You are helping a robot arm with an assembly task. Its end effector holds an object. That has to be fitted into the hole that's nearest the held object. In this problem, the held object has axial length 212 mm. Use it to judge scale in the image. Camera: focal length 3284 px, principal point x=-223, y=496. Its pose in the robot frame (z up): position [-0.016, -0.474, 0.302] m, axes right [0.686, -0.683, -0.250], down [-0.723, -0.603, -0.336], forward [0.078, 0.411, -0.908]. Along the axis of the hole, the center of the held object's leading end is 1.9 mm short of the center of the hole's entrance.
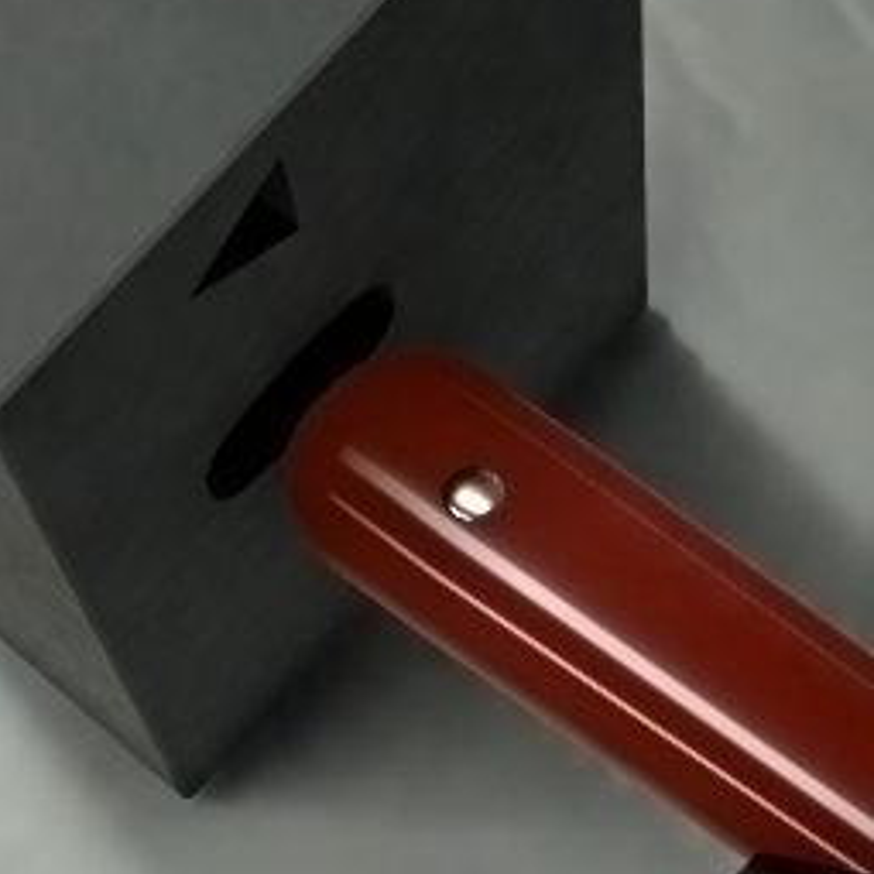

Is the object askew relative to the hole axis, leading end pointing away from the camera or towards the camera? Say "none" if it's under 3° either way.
away
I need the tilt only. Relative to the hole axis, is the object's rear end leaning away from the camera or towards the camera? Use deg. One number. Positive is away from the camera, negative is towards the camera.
-9
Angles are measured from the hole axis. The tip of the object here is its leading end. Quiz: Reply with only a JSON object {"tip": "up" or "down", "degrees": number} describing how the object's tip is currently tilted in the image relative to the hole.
{"tip": "down", "degrees": 2}
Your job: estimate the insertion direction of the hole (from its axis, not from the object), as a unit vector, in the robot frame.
[0.00, 1.00, 0.00]
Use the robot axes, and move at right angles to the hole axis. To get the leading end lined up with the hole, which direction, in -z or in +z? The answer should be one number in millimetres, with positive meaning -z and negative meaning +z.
0
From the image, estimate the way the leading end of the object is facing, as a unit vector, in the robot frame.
[0.00, 0.99, -0.16]
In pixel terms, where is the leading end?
x=321, y=407
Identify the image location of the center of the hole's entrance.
x=301, y=393
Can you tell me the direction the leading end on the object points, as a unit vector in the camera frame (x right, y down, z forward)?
[-0.63, -0.54, 0.56]
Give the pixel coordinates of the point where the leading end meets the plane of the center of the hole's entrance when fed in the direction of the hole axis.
x=302, y=393
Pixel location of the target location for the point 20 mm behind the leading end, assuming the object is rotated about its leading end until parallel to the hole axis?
x=520, y=565
